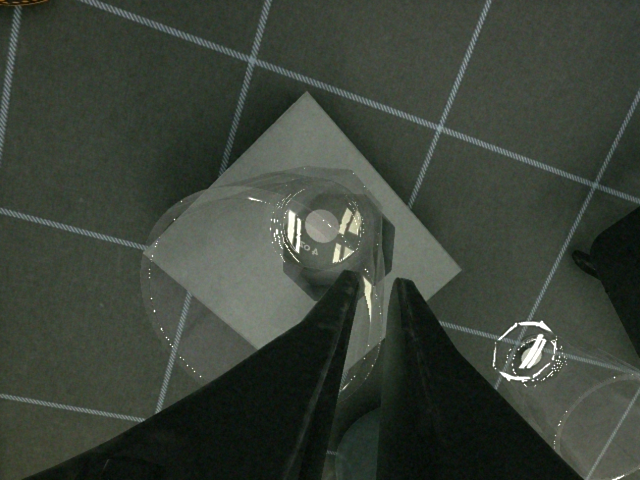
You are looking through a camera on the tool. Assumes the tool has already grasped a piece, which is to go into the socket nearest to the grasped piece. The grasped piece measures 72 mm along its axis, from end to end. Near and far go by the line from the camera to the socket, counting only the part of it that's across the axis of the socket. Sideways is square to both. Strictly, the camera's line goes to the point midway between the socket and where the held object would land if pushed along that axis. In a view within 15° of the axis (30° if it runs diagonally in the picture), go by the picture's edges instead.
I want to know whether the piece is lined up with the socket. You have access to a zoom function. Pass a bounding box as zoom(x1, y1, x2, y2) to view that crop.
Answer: zoom(190, 50, 520, 380)
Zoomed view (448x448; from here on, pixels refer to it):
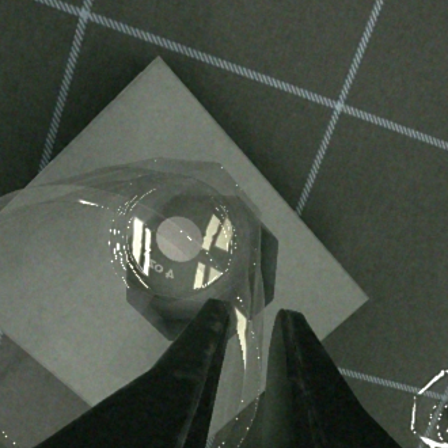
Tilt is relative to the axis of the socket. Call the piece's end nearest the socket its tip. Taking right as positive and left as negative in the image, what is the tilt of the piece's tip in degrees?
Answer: 22.5°
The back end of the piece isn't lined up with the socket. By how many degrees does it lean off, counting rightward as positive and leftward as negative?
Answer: -22.5°
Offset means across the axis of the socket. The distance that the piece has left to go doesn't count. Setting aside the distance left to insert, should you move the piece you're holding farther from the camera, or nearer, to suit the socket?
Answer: Farther
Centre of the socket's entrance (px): (202, 270)
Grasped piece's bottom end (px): (185, 232)
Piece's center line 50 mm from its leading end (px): (126, 305)
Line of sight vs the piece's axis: 23.9°
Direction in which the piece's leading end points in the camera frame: [0.27, -0.36, 0.89]
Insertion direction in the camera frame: [-0.12, -0.27, 0.95]
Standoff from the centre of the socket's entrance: 15.9 mm
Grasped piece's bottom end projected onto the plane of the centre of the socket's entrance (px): (178, 221)
